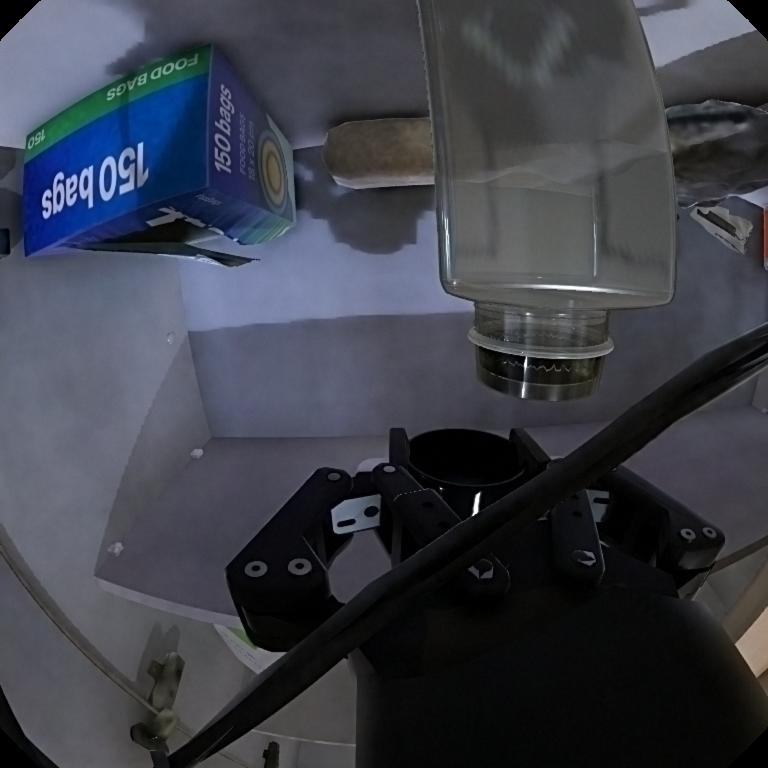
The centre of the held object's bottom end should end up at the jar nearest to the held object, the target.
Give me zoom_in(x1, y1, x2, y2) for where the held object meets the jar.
zoom_in(220, 210, 660, 650)
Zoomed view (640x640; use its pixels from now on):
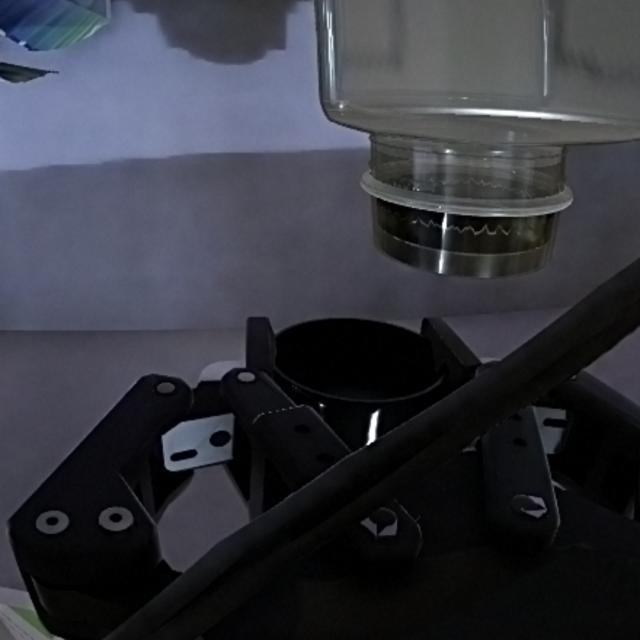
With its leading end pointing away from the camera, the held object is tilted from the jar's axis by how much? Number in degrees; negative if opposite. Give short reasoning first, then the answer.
Leading end at [358, 353]
10 mm back along its center line: [354, 382]
If it were straight, that would be at [356, 381]
The difference has a component of 1.6 px closer to the camera
At about 1.89 px/mm, that's 1.6 / 1.89 = 0.8 mm
Its back end leans asin(0.8 / 10) = 5° that way, so its leading end points farther from the camera
Answer: 5
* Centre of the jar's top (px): [462, 243]
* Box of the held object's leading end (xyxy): [264, 316, 450, 403]
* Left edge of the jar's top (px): [372, 238]
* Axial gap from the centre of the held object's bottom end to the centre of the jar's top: 34.5 mm
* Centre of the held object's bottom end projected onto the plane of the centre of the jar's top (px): [362, 240]
